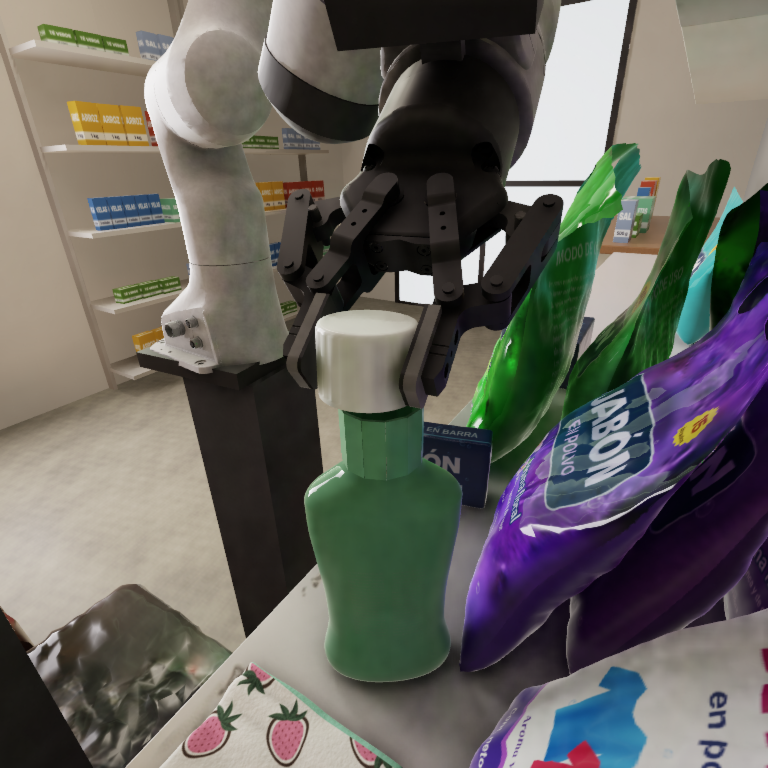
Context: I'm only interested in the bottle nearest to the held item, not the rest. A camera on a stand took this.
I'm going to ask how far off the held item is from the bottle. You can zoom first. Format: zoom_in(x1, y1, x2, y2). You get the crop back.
zoom_in(250, 290, 470, 510)
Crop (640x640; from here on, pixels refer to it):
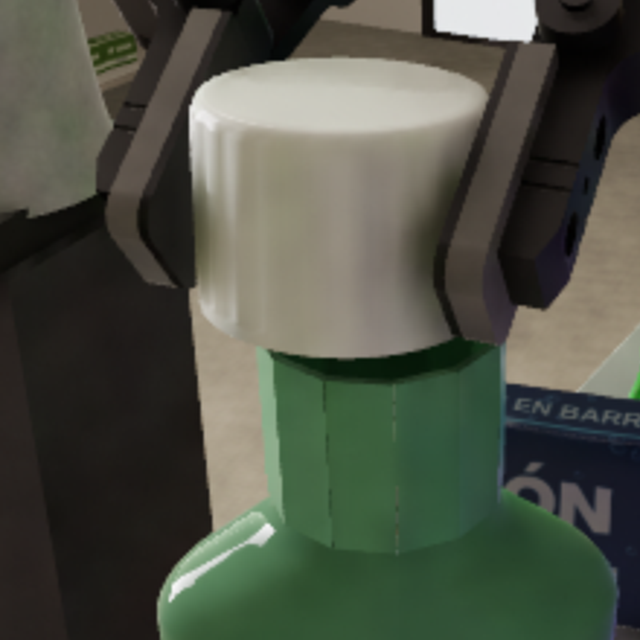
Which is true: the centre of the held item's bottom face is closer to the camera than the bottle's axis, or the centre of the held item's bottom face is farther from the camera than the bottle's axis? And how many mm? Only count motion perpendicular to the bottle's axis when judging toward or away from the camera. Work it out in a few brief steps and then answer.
Bottom at [343, 297], bottle at [381, 321]
Gap along the axis ≈ 3.2 mm
Pushed straight on, it lands at [344, 316]
Its miss has a component of 6.9 px farther from the camera
Scale that way ≈ 3.1 px/mm
Offset = 6.9 / 3.1 = 2.2 mm
Answer: 2.2 mm farther
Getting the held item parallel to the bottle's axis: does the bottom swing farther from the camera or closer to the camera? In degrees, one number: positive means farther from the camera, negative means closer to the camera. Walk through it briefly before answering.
If it were straight, the held item would be seen about 63° from end-on
It's seen about 65° from end-on
Its top leans 65 - 63 = 2° farther from the camera, so its bottom points closer to the camera
Answer: 2
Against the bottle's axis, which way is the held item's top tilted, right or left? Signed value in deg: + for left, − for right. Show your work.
Bottom at [343, 297]
30 mm back along its center line: [342, 103]
If it were straight, that would be at [334, 105]
The difference has a component of 7.5 px right
At about 7.14 px/mm, that's 7.5 / 7.14 = 1.1 mm
Its top leans asin(1.1 / 30) = 2° that way, so its bottom points left
Answer: -2
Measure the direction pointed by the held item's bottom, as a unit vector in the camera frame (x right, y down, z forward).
[-0.01, 0.92, 0.40]
